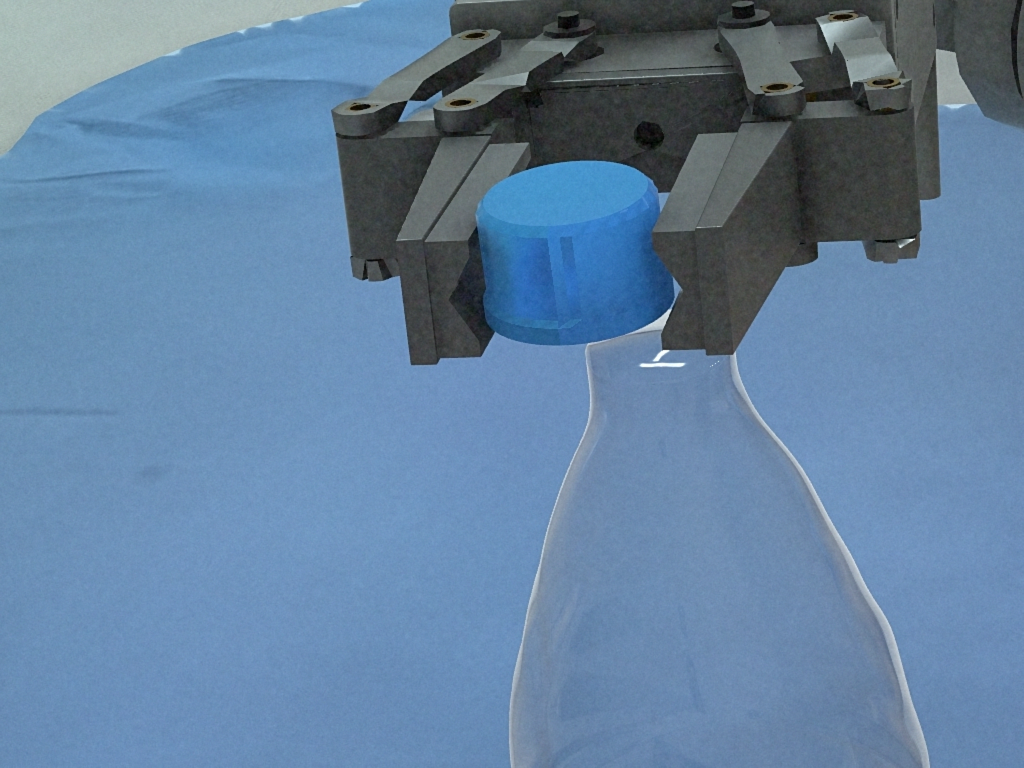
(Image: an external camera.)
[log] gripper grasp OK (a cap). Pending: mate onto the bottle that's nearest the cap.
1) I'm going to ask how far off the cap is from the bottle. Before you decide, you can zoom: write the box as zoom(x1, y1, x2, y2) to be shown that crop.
zoom(250, 0, 820, 570)
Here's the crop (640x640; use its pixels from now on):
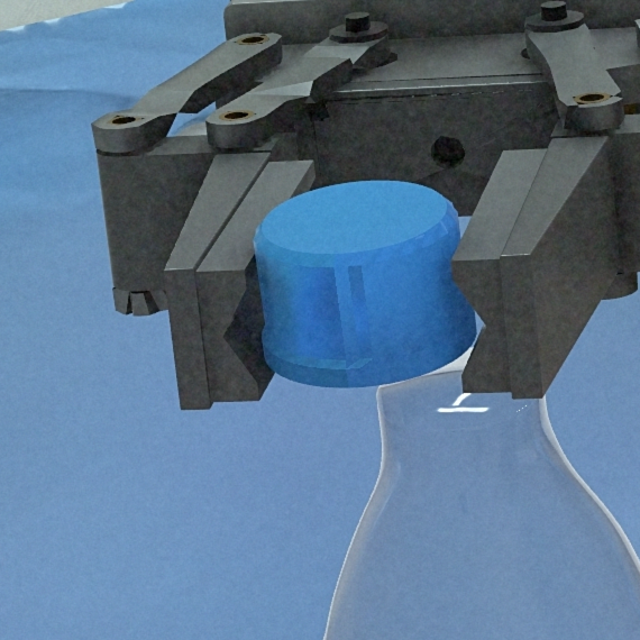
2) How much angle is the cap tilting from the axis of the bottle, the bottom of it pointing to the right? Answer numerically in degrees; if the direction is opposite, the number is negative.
-1
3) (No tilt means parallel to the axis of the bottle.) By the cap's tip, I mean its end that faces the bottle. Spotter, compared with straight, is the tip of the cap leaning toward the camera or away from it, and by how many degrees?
Toward the camera, 3°
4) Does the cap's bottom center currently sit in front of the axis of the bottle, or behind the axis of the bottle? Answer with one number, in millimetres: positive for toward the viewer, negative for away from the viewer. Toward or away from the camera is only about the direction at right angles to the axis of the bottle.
2.6
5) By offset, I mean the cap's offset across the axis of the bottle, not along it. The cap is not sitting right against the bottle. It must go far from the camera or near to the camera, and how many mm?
Far from the camera, by 2.6 mm.
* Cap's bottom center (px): (370, 342)
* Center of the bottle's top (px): (459, 386)
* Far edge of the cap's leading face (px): (365, 300)
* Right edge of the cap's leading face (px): (476, 328)
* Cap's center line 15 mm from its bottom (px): (358, 251)
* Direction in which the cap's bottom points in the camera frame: [0.13, 0.90, 0.42]
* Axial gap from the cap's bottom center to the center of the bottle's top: 11.1 mm
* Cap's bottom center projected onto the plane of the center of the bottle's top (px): (379, 405)
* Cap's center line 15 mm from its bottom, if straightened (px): (357, 254)
